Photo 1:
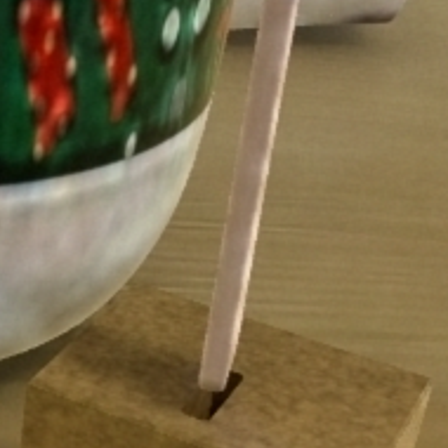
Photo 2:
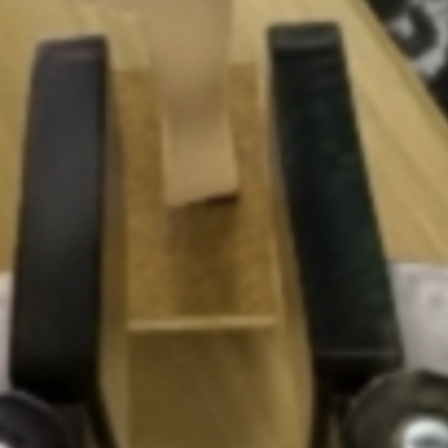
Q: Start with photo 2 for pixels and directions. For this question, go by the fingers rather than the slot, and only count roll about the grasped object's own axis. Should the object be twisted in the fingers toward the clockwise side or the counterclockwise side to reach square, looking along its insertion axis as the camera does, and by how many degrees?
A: the clockwise side, 12.7 degrees
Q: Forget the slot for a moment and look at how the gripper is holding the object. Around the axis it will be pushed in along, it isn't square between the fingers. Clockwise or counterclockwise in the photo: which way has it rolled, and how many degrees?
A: counterclockwise, 12.7 degrees
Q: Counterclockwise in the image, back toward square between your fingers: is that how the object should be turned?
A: No
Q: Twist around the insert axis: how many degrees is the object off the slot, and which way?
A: 12.7°, counterclockwise
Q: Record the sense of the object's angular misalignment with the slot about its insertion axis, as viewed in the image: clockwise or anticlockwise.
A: anticlockwise
